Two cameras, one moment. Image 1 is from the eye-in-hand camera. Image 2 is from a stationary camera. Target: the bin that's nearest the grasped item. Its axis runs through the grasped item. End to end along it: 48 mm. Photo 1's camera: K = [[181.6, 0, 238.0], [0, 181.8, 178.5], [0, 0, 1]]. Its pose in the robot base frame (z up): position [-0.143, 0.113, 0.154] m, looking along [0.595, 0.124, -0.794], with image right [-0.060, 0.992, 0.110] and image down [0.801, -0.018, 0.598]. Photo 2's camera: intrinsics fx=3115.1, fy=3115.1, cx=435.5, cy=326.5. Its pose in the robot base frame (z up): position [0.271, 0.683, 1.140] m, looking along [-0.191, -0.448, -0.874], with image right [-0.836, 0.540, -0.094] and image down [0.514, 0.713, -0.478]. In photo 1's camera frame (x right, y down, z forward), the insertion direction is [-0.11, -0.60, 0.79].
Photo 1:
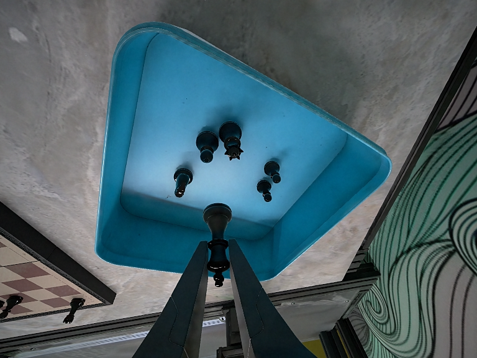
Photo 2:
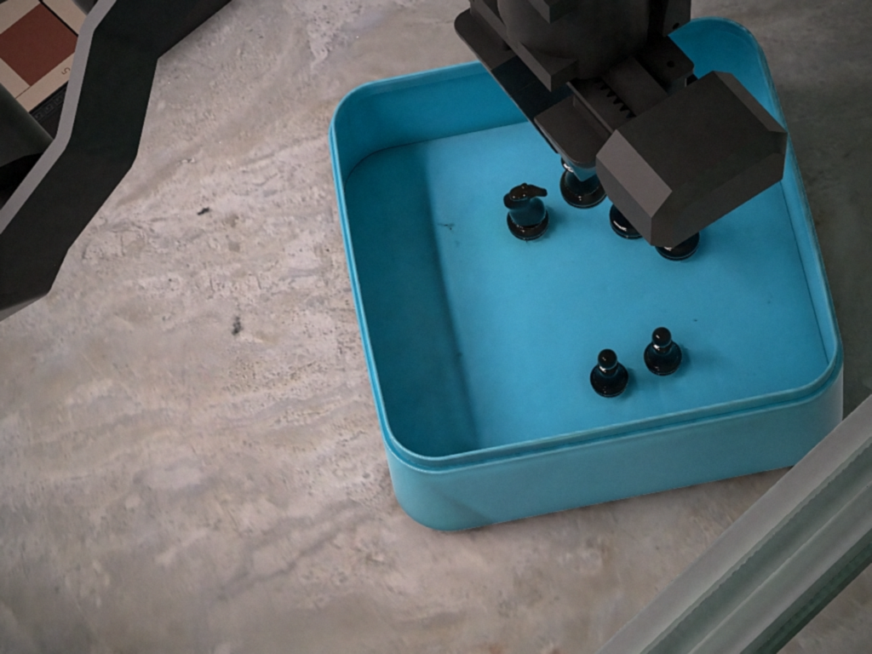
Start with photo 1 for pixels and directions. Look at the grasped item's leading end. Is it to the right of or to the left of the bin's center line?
Left
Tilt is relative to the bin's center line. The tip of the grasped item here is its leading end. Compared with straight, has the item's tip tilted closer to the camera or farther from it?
Closer to the camera.
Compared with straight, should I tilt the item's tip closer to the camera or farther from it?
Farther from the camera.
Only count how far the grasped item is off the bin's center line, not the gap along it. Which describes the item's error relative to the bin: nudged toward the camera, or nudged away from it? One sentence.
It's nudged toward the camera.
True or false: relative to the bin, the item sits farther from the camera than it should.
False
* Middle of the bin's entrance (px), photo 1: (233, 218)
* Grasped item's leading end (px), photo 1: (217, 211)
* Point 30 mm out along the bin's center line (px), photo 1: (238, 255)
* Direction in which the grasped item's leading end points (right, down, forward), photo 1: [-0.10, -0.67, 0.74]
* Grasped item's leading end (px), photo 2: (585, 188)
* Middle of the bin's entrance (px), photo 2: (577, 230)
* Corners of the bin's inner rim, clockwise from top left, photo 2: (324, 91), (750, 9), (849, 378), (392, 467)
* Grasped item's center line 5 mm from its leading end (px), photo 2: (583, 182)
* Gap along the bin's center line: 3.5 mm
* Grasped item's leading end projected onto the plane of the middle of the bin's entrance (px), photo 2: (585, 192)
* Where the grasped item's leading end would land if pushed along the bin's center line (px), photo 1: (217, 208)
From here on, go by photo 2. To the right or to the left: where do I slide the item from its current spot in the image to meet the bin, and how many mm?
To the left, 4.9 mm
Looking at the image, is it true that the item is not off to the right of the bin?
No
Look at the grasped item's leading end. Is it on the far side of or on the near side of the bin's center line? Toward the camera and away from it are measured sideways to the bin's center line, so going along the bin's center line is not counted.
Far side
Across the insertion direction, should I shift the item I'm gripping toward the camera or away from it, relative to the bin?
I should shift it toward the camera.
